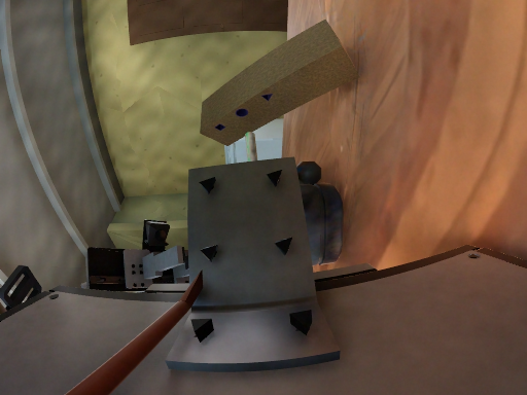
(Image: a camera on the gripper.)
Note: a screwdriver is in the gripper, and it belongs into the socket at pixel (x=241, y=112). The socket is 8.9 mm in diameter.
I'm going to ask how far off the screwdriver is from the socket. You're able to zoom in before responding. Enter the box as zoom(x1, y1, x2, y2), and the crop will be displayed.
zoom(190, 60, 300, 170)
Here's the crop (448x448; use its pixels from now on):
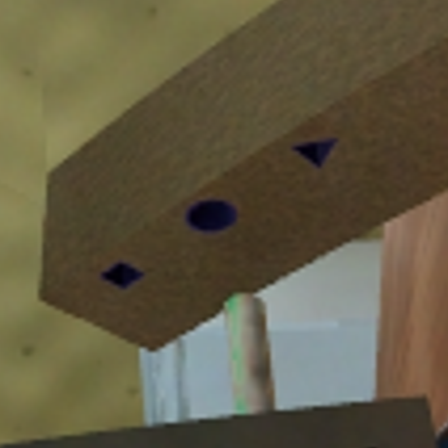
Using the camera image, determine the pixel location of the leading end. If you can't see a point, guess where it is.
(244,304)
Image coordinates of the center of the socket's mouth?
(211,216)
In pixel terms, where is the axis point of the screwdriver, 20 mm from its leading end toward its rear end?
(252,389)
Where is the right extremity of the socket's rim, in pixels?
(234,214)
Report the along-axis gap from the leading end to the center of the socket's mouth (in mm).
15.6 mm
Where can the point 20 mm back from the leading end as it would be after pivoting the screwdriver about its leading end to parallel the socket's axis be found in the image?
(251,391)
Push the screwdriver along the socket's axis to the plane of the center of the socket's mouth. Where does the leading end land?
(239,244)
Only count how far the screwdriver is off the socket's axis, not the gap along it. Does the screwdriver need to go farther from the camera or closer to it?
Closer to the camera, by 9.6 mm.
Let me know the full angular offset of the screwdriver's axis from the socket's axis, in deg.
2°
